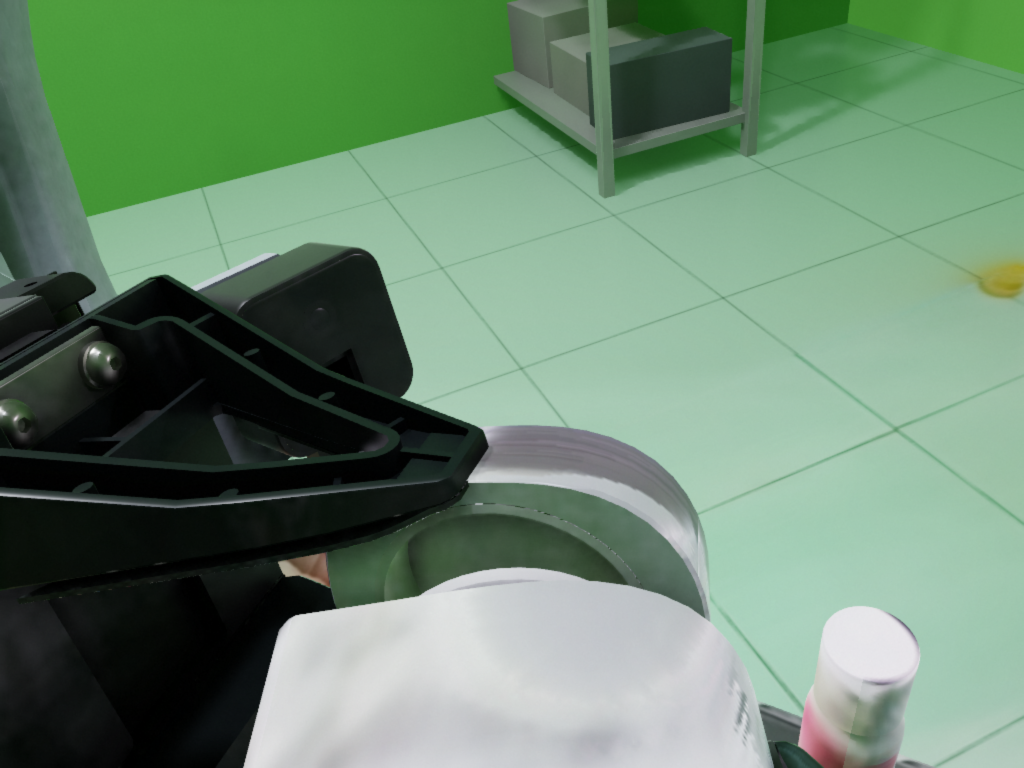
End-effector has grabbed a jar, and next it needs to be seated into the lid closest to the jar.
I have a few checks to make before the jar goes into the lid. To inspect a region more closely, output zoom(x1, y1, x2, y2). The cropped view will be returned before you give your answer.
zoom(300, 268, 800, 768)
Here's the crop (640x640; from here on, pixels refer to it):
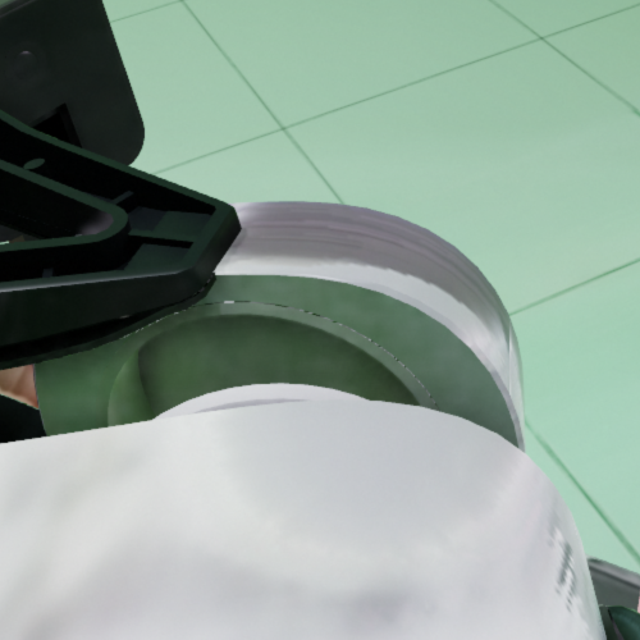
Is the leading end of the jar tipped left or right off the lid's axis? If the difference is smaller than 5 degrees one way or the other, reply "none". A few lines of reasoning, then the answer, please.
Leading end at [278, 518]
10 mm back along its center line: [279, 606]
If it were straight, that would be at [256, 603]
The difference has a component of 23.2 px right
At about 11.03 px/mm, that's 23.2 / 11.03 = 2.1 mm
Its tail end leans asin(2.1 / 10) = 12° that way, so its leading end points left
So: left
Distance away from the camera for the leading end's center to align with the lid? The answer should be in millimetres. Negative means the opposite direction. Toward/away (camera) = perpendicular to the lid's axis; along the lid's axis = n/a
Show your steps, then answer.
Leading end at [278, 518], lid at [269, 452]
Gap along the axis ≈ 12.6 mm
Pushed straight in, it lands at [302, 429]
Its miss has a component of 31.4 px toward the camera
Scale that way ≈ 6.54 px/mm
Offset = 31.4 / 6.54 = 4.8 mm
So: 4.8
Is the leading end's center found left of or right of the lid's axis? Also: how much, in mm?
right, 2.8 mm
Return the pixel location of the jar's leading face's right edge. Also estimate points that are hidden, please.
[452, 543]
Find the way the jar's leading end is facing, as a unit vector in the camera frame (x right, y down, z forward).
[0.00, -0.50, 0.86]
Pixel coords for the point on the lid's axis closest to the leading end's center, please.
[242, 541]
